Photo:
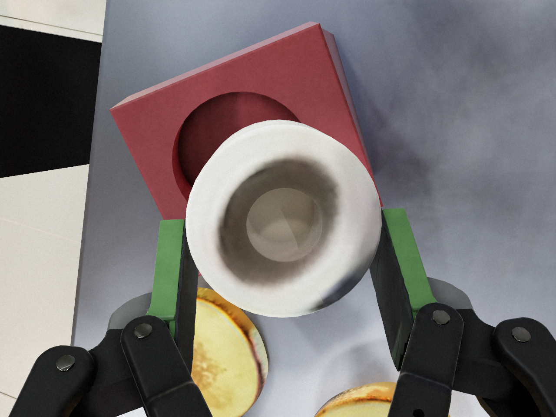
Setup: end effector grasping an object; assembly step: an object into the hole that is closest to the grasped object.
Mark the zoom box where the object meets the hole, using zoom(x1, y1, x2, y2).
zoom(80, 0, 390, 310)
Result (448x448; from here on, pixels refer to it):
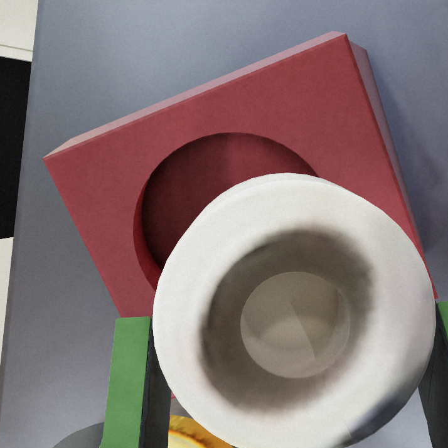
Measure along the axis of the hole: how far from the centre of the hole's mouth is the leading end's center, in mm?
Hard to tell from nearly end-on: probably 35 to 61 mm. A look from the side would help.
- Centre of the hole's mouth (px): (235,234)
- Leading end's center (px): (286,285)
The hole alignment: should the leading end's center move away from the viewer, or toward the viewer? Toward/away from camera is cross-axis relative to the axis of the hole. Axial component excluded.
Toward
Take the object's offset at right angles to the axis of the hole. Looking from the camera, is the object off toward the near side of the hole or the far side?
Far side
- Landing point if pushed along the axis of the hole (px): (281,245)
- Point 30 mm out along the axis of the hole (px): (233,263)
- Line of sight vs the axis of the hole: 15°
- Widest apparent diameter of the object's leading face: 223 px
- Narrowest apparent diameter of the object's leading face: 218 px
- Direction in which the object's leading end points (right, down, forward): [-0.04, -0.19, 0.98]
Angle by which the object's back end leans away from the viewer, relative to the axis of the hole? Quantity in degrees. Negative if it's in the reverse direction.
-8
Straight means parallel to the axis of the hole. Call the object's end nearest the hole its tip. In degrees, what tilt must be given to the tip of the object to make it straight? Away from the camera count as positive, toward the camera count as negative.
-8°
